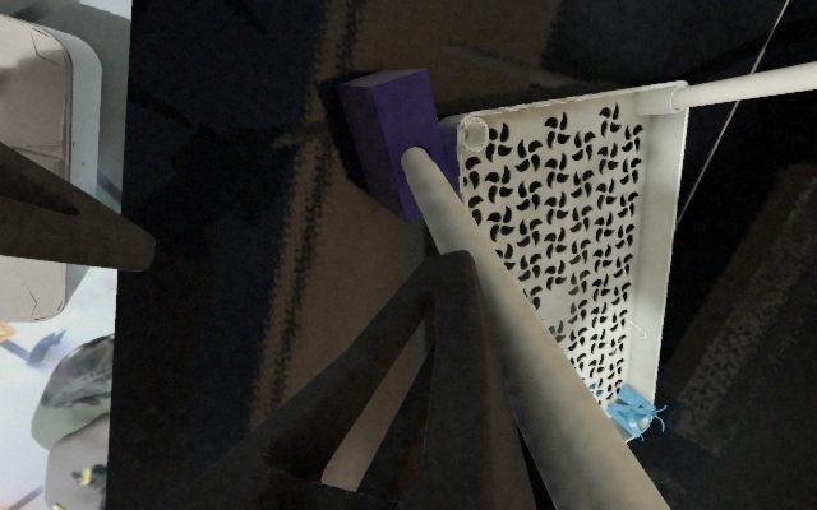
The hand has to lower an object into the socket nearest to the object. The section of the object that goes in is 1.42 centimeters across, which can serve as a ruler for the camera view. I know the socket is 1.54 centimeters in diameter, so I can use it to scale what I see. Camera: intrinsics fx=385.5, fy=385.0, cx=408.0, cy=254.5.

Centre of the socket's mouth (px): (417, 161)
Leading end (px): (414, 160)
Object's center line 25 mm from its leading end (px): (426, 182)
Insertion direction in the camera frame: [-0.42, -0.38, 0.82]
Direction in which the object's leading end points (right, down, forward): [-0.19, -0.56, 0.80]
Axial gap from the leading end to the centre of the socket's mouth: 12 mm
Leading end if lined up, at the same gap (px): (428, 166)
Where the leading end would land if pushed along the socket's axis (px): (403, 155)
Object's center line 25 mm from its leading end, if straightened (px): (441, 171)
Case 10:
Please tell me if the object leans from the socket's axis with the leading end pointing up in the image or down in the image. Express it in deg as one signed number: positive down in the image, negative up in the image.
-15
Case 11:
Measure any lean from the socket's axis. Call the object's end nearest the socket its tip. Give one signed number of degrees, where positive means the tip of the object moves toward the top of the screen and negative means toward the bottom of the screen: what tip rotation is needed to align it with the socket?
-15
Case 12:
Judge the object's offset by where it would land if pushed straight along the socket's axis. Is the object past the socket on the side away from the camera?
No
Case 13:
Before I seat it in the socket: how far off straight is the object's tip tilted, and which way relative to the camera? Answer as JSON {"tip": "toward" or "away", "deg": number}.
{"tip": "away", "deg": 8}
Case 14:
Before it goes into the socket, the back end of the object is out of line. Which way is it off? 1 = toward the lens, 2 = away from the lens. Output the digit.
1
